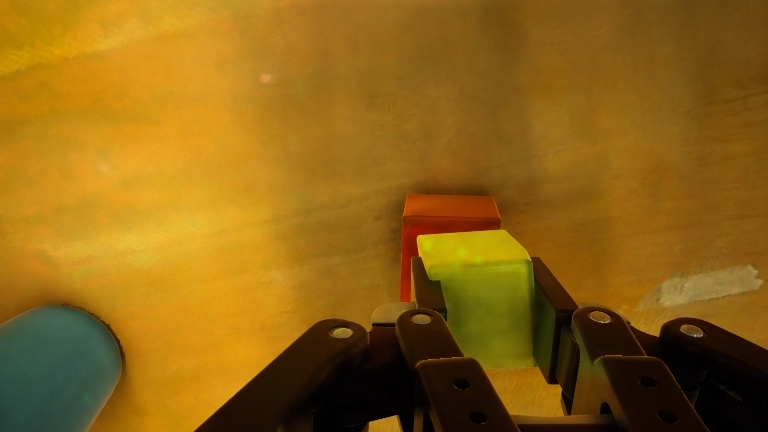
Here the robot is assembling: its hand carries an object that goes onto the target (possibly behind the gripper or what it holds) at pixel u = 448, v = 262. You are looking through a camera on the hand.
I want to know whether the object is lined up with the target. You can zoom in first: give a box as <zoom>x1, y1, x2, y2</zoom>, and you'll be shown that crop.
<zoom>340, 130, 560, 350</zoom>
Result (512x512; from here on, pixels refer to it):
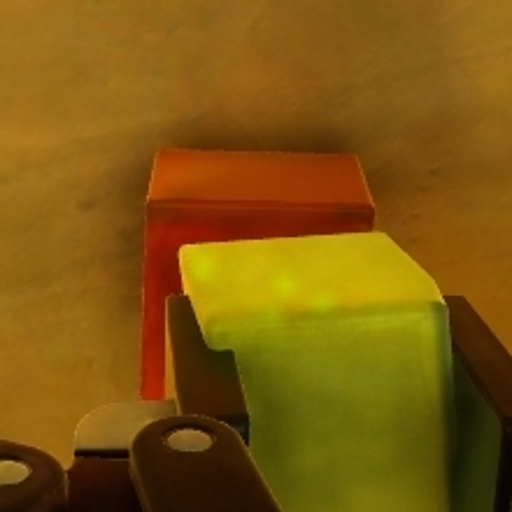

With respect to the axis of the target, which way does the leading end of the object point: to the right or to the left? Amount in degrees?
0 deg
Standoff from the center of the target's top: 23.0 mm

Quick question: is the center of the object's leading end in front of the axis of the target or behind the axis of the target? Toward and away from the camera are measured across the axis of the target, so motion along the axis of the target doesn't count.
In front

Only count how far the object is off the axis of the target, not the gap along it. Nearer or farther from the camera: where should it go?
farther

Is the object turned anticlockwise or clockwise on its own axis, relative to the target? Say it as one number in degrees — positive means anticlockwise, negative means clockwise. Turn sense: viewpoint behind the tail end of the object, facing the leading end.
9

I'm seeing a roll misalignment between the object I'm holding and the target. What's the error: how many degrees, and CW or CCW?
9° CCW

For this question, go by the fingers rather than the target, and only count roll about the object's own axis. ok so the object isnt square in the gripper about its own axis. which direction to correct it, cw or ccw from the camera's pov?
cw

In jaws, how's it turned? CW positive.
-9°
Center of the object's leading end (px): [293, 341]
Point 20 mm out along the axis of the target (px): [259, 364]
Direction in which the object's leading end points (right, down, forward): [0.08, -0.31, 0.95]
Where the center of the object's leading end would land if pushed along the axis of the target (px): [282, 279]
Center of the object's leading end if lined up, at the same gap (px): [260, 374]
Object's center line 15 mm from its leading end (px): [301, 389]
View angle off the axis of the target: 25 deg

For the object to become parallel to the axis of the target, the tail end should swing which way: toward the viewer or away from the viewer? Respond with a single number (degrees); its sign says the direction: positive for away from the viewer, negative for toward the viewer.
1
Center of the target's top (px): [253, 308]
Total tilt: 1 deg
